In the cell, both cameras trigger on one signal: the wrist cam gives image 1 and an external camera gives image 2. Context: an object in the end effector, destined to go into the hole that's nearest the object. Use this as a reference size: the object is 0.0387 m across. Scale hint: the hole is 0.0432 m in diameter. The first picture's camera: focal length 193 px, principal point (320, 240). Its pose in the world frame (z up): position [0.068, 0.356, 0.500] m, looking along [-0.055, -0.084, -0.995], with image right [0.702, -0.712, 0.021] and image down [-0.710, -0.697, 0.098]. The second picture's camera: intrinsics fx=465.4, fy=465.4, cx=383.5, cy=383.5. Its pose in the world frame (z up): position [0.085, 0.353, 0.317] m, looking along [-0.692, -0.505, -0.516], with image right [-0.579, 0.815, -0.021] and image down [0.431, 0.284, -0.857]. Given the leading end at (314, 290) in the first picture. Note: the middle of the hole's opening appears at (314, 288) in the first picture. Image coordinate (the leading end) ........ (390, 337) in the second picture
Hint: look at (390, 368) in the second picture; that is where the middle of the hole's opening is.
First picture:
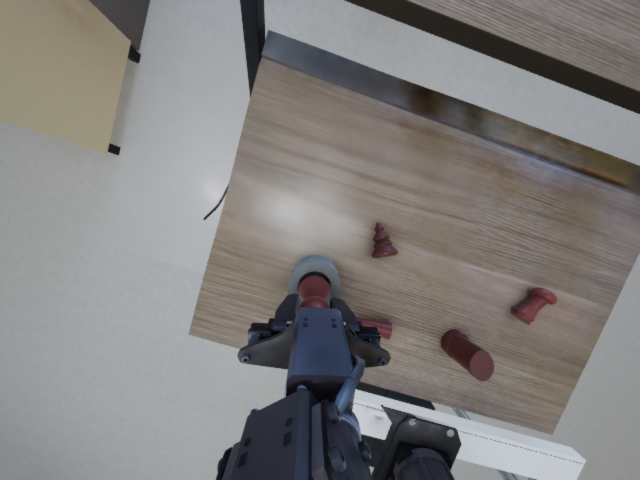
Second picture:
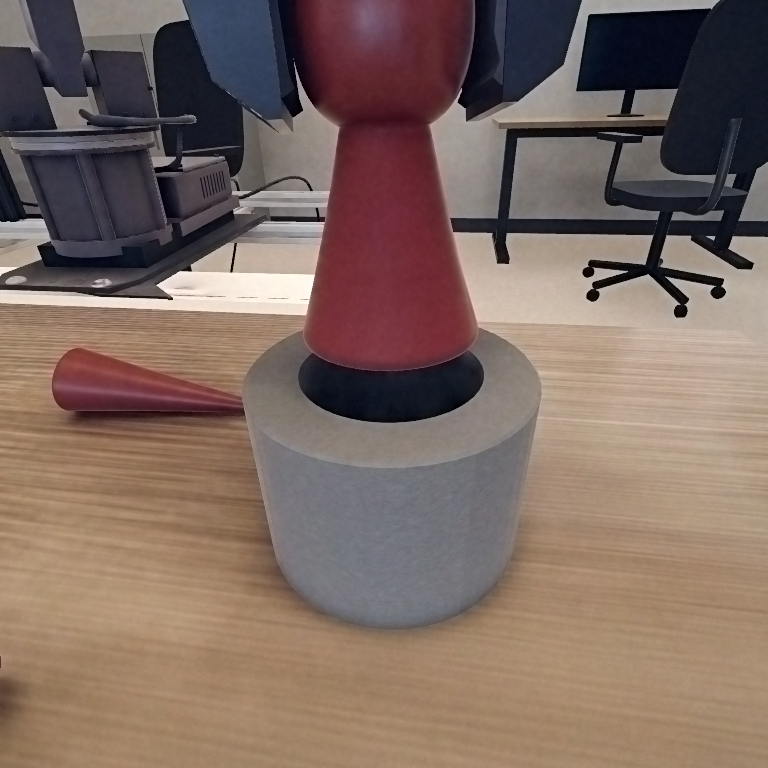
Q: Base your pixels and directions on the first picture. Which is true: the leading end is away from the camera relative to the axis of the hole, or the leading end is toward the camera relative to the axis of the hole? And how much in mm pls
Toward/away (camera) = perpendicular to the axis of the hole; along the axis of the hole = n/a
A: toward, 0.1 mm

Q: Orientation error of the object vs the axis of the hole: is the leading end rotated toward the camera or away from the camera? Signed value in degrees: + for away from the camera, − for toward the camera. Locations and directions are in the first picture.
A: -4

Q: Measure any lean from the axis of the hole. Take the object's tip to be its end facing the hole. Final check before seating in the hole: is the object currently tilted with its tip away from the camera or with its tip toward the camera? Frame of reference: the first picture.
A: It is tilted with its tip 4° toward the camera.
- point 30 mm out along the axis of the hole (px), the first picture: (314, 297)
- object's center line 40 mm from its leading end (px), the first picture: (314, 306)
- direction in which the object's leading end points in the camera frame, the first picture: [-0.02, -0.16, 0.99]
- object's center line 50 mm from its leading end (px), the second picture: (384, 74)
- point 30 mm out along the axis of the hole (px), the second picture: (388, 239)
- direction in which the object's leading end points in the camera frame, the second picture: [0.03, 0.89, 0.46]
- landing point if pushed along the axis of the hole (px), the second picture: (390, 369)
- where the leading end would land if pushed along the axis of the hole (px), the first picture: (314, 288)

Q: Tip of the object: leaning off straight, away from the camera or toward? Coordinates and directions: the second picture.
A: Toward

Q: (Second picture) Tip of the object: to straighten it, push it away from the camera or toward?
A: Away
